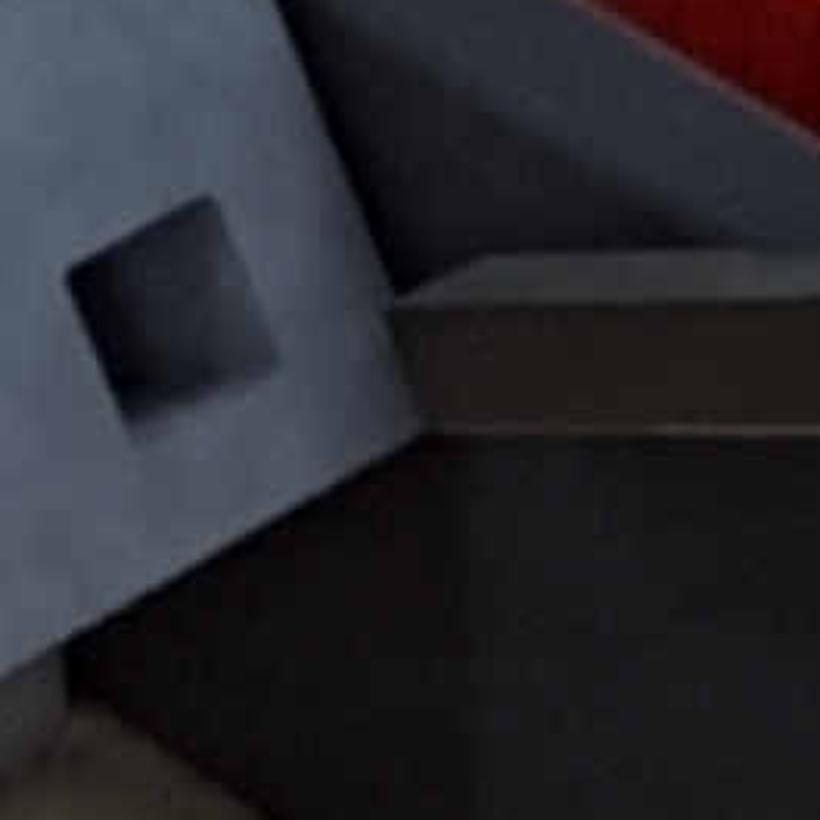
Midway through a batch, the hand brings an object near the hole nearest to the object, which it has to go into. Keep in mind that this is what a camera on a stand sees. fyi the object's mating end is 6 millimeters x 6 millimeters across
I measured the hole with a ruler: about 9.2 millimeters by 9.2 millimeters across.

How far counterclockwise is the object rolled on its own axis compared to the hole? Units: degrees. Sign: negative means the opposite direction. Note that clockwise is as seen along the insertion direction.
-1.8

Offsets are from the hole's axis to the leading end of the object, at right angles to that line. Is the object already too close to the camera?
No

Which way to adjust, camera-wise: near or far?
Near.

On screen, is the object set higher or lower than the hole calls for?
lower

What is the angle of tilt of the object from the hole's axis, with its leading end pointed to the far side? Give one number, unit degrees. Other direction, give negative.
8.6

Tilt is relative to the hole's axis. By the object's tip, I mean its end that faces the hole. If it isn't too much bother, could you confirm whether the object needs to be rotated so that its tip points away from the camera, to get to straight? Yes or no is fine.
No
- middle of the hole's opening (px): [174, 321]
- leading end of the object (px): [401, 344]
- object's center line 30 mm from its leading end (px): [709, 340]
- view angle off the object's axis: 25.6°
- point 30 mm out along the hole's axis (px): [549, 291]
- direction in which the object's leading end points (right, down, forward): [-0.39, 0.05, 0.92]
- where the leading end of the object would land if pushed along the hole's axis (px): [214, 358]
